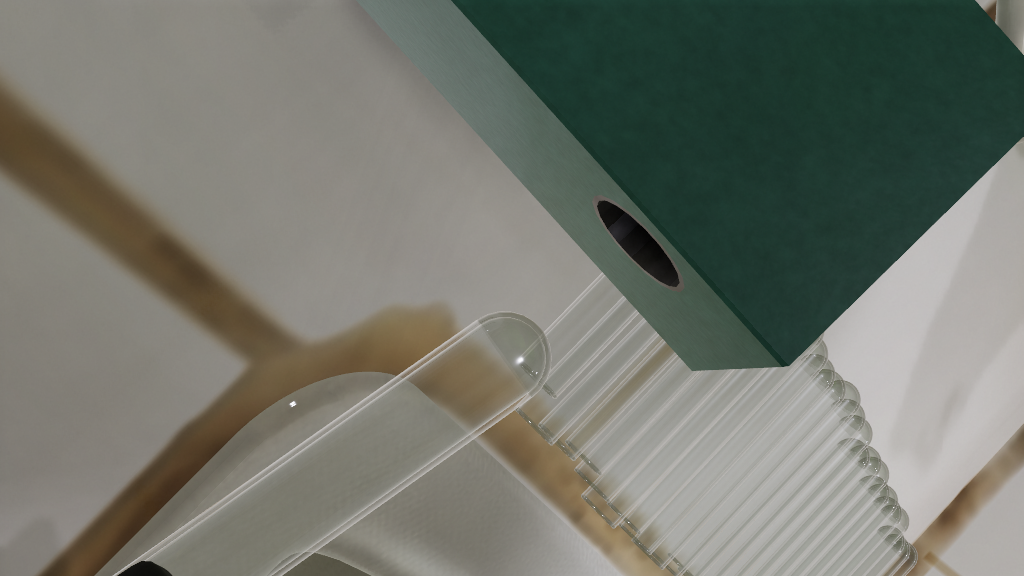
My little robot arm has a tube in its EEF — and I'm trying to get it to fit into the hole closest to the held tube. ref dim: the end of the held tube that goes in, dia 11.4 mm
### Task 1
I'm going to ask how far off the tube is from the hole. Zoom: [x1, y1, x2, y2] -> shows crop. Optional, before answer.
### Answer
[210, 56, 730, 576]
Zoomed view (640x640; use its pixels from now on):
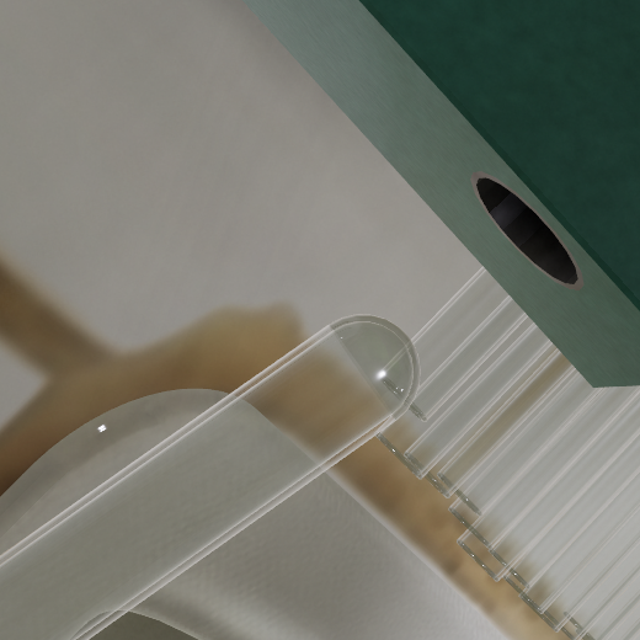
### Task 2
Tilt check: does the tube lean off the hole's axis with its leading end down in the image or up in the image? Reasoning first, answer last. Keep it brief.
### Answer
Leading end at [410, 338]
30 mm back along its center line: [154, 519]
If it were straight, that would be at [179, 553]
The difference has a component of 42.1 px up in the image
At about 10.54 px/mm, that's 42.1 / 10.54 = 4.0 mm
Its tail end leans asin(4.0 / 30) = 8° that way, so its leading end points down in the image
=> Down
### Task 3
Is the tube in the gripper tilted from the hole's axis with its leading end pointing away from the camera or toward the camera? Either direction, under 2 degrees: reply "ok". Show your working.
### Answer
If it were straight, the tube would be seen about 82° from end-on
It's seen about 86° from end-on
Its tail end leans 86 - 82 = 4° away from the camera, so its leading end points toward the camera
=> Toward
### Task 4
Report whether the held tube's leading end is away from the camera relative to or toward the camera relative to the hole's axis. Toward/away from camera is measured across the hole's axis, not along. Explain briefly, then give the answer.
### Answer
Leading end at [410, 338], hole at [526, 231]
Gap along the axis ≈ 15.0 mm
Pushed straight in, it lands at [520, 236]
Its miss has a component of 7.9 px away from the camera
Scale that way ≈ 2.57 px/mm
Offset = 7.9 / 2.57 = 3.1 mm
=> Away
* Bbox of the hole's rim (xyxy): [476, 177, 576, 284]
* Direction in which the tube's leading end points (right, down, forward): [0.82, -0.57, 0.07]
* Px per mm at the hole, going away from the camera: 2.6
